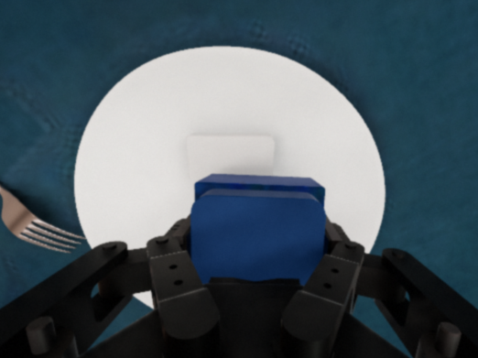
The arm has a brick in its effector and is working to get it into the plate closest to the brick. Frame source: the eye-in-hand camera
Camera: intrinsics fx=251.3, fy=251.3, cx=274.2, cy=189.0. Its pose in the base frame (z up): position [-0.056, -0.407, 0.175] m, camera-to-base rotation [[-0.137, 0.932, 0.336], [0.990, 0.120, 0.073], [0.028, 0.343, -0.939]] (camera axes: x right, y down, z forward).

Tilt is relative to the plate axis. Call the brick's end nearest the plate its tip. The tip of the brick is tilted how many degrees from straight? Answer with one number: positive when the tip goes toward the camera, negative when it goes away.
-10°
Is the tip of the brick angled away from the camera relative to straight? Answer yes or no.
yes
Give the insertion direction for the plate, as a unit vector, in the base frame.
[0.00, 0.00, -1.00]
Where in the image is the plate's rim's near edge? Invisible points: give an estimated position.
(257, 54)
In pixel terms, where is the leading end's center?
(260, 224)
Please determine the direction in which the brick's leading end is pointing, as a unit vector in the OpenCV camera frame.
[-0.03, -0.18, 0.98]
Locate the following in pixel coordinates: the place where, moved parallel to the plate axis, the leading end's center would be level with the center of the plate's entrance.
(260, 219)
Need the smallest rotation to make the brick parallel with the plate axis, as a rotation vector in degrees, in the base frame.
[-1, 10, 0]
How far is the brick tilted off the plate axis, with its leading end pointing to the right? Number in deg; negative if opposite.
+1
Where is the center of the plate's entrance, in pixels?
(233, 216)
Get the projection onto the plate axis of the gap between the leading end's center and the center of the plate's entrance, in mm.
6.6 mm
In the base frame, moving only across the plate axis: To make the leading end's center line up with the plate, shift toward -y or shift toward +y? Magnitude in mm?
-y, 18.5 mm
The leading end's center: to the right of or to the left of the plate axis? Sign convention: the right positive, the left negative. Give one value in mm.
+18.4
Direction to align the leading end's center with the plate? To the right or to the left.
left
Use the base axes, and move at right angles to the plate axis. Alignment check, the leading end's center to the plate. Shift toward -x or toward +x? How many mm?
+x, 0.1 mm
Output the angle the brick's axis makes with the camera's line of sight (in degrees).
18 degrees
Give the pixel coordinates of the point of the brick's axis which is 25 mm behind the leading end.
(259, 237)
